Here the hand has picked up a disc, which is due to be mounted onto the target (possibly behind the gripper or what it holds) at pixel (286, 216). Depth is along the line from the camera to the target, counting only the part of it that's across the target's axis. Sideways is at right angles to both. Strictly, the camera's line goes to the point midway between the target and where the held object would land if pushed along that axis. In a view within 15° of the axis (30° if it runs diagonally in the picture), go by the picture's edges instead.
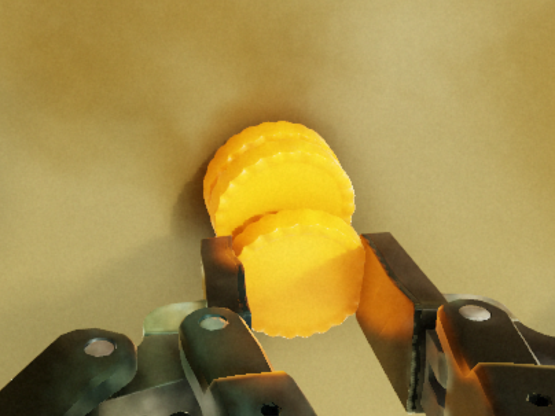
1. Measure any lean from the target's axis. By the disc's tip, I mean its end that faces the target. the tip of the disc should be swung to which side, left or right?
left
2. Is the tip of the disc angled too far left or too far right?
Too far right
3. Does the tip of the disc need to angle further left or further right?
Further left
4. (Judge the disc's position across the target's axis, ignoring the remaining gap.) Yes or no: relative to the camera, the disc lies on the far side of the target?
Yes
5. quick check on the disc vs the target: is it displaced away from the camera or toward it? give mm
away from the camera, 11.4 mm
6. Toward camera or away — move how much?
11.4 mm toward the camera.
